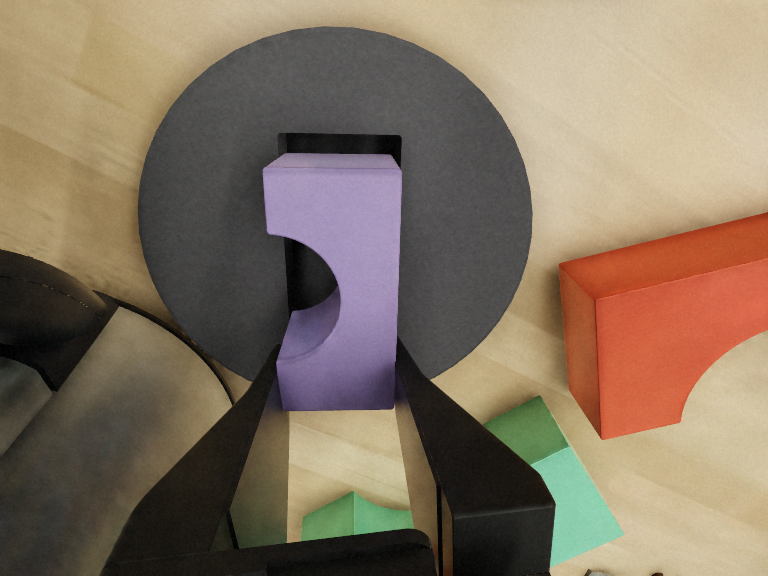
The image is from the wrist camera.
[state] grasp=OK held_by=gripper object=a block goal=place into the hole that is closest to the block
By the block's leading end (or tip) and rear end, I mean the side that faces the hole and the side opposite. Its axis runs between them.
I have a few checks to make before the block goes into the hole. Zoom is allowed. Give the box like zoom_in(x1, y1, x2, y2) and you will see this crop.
zoom_in(110, 0, 560, 450)
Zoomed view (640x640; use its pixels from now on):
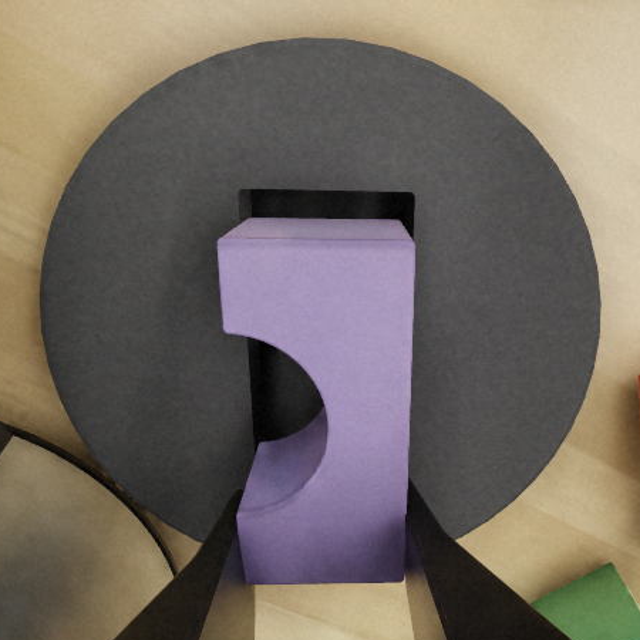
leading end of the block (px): [326, 371]
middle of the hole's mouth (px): [328, 352]
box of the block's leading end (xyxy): [246, 217, 402, 503]
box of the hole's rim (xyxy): [237, 188, 415, 485]
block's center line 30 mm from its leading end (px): [321, 416]
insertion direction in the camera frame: [-0.06, -0.43, 0.90]
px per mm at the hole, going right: 3.9
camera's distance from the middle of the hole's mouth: 17.3 cm
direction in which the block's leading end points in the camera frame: [-0.05, -0.36, 0.93]
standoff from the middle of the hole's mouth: 4.5 mm
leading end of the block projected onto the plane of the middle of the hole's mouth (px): [327, 365]
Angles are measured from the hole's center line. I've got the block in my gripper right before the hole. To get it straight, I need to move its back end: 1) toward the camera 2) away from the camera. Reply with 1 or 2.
2
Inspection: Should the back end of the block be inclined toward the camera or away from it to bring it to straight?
The back end should be inclined 4.3° away from the camera.
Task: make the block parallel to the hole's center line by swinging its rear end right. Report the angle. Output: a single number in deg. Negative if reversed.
1.0
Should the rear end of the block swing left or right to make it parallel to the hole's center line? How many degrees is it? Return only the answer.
right, 1.0 degrees
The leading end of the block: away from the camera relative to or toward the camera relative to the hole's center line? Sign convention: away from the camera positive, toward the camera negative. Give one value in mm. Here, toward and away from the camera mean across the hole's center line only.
3.6
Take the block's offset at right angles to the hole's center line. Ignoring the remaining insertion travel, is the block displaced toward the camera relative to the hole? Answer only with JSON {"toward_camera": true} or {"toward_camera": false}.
{"toward_camera": false}
